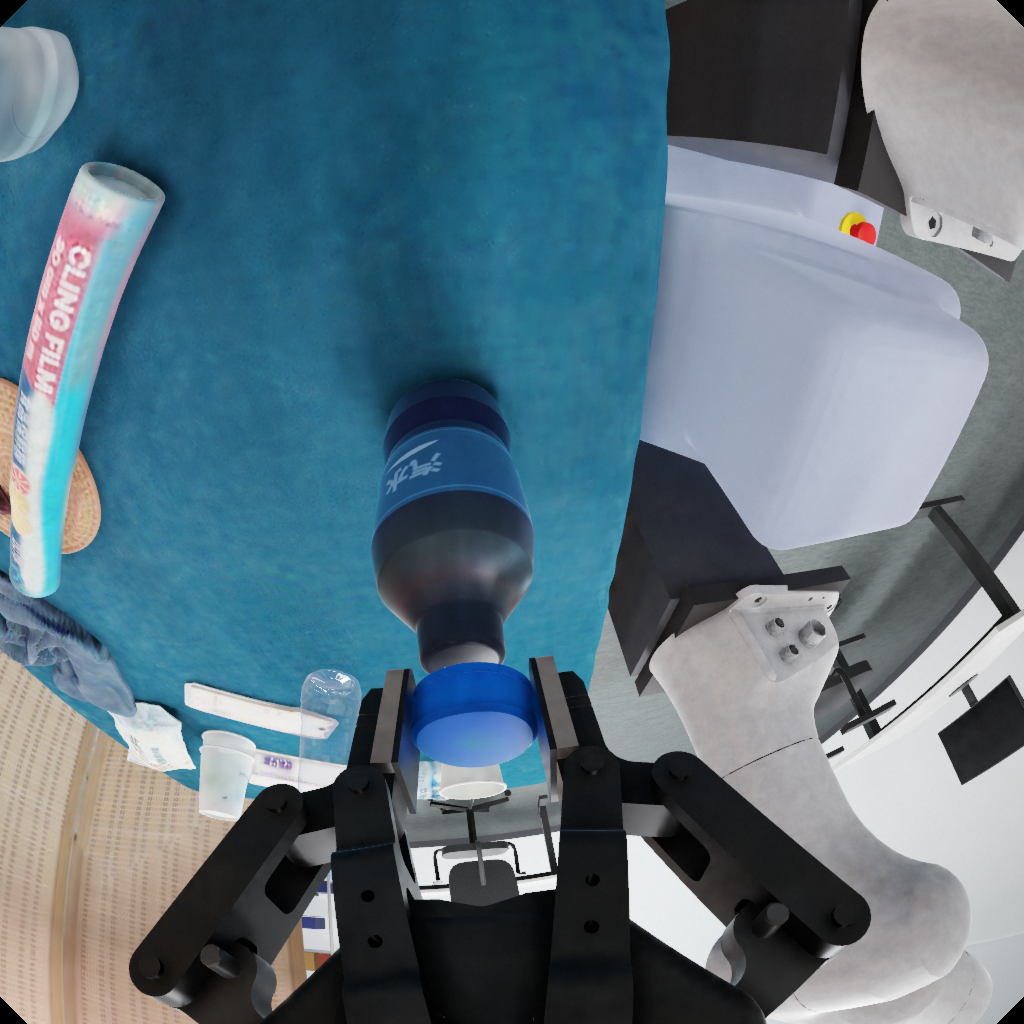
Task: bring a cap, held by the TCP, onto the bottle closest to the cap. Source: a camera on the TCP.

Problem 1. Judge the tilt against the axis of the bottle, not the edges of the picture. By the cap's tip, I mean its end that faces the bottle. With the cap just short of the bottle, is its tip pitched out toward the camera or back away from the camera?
Back away from the camera
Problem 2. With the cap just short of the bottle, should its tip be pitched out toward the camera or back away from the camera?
Out toward the camera
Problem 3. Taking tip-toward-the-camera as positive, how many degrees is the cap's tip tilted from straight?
-11 degrees
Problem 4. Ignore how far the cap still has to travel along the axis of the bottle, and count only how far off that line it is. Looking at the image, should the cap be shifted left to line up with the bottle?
Yes
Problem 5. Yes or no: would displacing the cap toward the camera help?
No
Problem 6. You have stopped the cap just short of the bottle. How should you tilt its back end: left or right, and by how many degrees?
Right, 2°
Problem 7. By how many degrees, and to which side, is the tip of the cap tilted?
2° to the right
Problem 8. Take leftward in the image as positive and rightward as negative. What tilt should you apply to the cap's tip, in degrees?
2°
